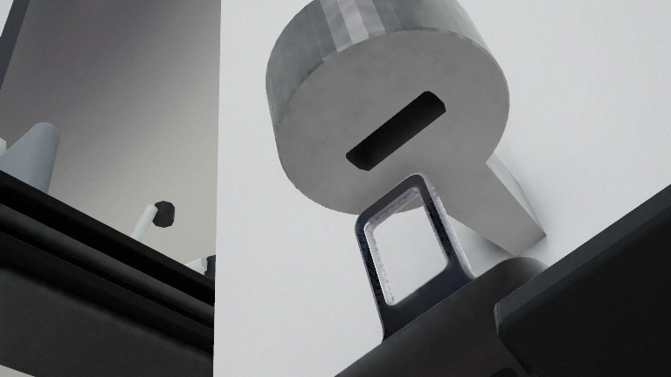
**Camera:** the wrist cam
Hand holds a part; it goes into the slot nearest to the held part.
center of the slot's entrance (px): x=395, y=132
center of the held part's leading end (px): x=388, y=195
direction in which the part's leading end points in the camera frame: [-0.17, -0.61, 0.78]
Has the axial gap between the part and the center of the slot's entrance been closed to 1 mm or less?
no
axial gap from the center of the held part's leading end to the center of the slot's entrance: 18 mm
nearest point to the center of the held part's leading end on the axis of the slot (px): x=415, y=184
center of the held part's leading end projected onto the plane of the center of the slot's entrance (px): x=370, y=143
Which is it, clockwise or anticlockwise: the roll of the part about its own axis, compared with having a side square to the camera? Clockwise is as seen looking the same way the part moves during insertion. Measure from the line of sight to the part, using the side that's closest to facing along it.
anticlockwise
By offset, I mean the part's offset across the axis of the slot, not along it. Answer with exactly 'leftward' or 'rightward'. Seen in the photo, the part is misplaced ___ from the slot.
leftward
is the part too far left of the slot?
yes
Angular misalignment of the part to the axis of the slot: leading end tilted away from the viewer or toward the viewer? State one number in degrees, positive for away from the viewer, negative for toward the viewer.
+5.4
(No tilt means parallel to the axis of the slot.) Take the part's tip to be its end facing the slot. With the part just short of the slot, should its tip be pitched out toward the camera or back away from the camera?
Out toward the camera
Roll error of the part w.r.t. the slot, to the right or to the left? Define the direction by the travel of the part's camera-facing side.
right
